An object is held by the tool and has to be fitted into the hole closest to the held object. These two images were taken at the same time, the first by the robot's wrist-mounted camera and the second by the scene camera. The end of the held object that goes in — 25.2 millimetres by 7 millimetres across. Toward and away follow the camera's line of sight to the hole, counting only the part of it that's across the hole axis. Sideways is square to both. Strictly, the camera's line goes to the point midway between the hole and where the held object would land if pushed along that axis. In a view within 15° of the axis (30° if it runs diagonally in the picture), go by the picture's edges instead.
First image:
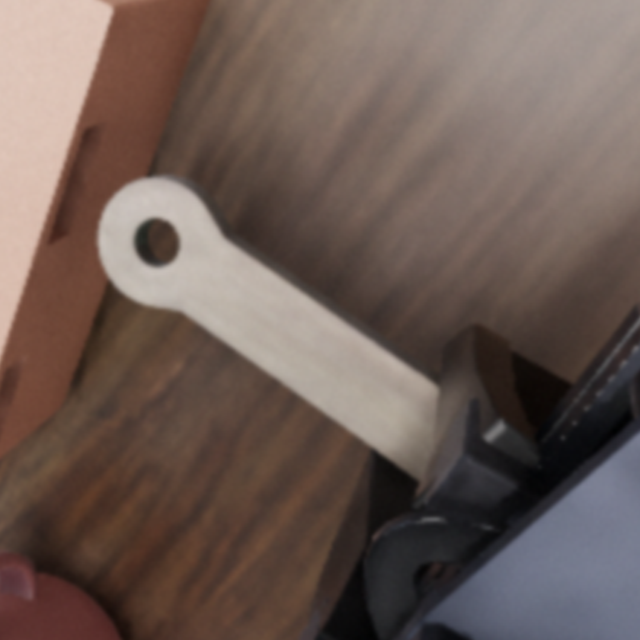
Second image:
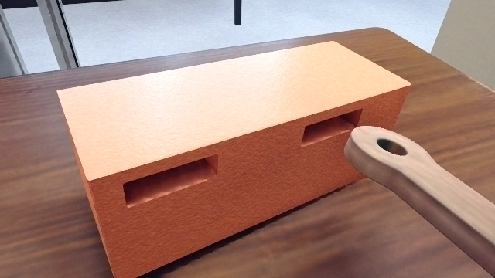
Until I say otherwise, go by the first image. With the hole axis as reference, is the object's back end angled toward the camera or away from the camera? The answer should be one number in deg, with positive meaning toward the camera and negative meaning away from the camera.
0
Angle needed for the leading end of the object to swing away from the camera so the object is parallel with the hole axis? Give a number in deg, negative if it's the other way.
0
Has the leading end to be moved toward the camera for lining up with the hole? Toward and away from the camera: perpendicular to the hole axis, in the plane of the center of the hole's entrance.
No
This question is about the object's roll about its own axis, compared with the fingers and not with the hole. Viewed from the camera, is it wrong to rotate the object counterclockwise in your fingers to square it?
No
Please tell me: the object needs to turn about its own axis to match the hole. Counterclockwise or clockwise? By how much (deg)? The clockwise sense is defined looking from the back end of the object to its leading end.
Counterclockwise, 11 degrees
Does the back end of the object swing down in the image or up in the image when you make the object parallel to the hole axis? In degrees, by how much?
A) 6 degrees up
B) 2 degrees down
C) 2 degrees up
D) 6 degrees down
A
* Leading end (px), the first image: (112, 205)
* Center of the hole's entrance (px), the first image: (76, 184)
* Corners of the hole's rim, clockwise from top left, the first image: (84, 129), (107, 120), (69, 233), (45, 246)
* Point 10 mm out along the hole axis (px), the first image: (116, 206)
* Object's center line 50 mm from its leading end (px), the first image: (322, 352)
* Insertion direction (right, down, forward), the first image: [-0.84, -0.46, 0.28]
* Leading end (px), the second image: (359, 134)
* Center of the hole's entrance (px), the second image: (332, 127)
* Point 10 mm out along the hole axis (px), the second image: (352, 143)
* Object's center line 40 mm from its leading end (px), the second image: (466, 216)
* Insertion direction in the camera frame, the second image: [-0.52, -0.55, 0.65]
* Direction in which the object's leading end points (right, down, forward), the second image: [-0.45, -0.53, 0.72]
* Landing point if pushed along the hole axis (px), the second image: (338, 118)
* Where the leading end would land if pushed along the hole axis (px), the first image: (69, 181)
